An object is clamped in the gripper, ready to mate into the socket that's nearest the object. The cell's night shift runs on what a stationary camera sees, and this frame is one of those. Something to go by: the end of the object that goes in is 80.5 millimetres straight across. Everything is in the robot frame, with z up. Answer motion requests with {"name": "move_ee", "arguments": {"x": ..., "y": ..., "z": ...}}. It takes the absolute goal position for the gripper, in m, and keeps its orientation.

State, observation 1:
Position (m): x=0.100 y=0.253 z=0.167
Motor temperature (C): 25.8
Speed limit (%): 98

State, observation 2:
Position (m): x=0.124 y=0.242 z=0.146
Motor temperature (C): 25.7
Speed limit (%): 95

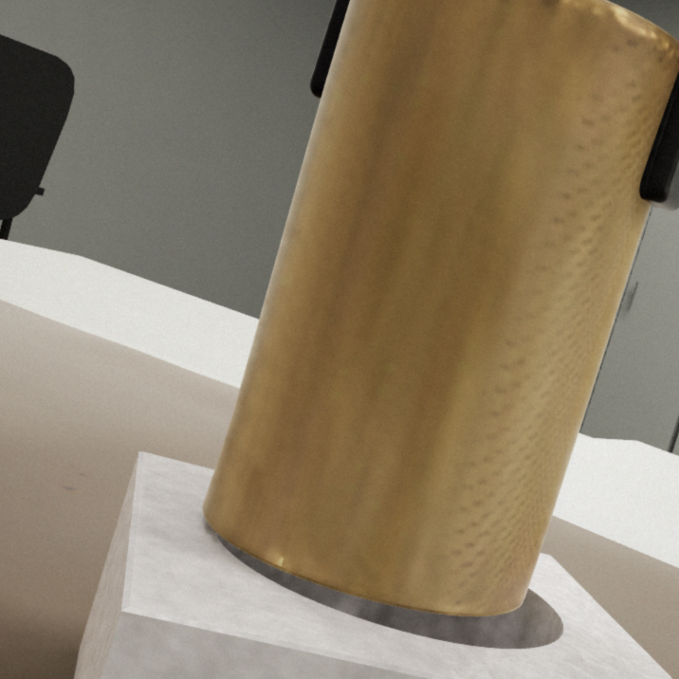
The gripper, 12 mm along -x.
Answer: {"name": "move_ee", "arguments": {"x": 0.112, "y": 0.242, "z": 0.146}}
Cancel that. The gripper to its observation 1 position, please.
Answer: {"name": "move_ee", "arguments": {"x": 0.100, "y": 0.253, "z": 0.167}}
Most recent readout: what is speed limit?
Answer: 95%
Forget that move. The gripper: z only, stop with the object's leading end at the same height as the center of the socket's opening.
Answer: {"name": "move_ee", "arguments": {"x": 0.124, "y": 0.242, "z": 0.144}}
